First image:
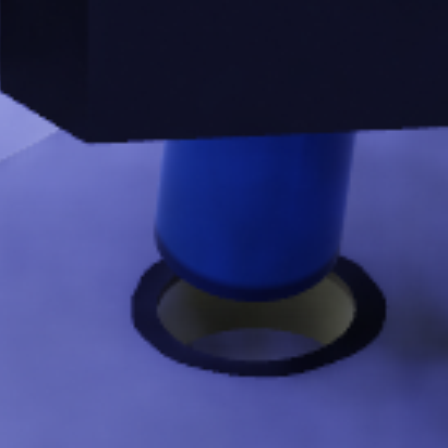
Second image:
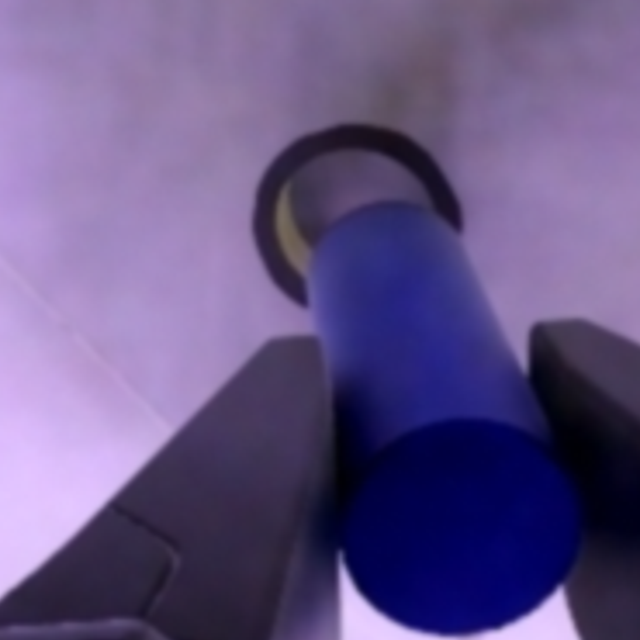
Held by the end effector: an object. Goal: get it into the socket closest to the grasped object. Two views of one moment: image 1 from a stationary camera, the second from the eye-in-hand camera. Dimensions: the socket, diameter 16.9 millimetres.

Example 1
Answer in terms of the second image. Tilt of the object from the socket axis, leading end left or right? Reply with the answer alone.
Left
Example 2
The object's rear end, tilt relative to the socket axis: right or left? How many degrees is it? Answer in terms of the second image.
Right, 10°
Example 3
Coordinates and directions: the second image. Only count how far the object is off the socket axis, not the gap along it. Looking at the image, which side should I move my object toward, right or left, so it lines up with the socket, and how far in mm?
Left, 4.7 mm
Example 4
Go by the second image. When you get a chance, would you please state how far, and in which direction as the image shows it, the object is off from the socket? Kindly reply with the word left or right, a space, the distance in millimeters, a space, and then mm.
right 4.7 mm
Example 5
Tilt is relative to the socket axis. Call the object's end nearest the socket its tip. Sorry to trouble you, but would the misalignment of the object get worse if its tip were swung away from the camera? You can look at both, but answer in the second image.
Yes
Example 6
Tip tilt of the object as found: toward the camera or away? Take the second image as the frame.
As found, the tip is tilted 8° away from the camera.
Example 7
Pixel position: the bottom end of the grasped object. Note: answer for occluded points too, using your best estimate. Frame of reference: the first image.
(246, 239)
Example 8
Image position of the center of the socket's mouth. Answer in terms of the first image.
(256, 306)
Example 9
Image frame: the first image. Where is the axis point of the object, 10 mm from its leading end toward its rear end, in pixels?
(257, 156)
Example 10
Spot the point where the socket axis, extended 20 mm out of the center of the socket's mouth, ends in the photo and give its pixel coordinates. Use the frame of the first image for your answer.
(257, 111)
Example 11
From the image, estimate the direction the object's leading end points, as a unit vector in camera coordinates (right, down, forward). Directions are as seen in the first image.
[-0.12, 0.72, 0.68]
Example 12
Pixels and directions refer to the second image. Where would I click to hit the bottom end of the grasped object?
(388, 277)
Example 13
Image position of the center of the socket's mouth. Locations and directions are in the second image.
(355, 227)
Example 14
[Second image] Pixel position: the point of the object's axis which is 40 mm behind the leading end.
(442, 464)
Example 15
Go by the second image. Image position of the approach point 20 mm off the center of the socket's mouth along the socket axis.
(325, 307)
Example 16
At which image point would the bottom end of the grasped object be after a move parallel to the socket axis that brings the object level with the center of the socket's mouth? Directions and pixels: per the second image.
(399, 239)
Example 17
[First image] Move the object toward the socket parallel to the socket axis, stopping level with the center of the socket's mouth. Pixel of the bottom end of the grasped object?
(246, 335)
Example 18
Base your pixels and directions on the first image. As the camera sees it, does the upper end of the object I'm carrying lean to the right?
Yes
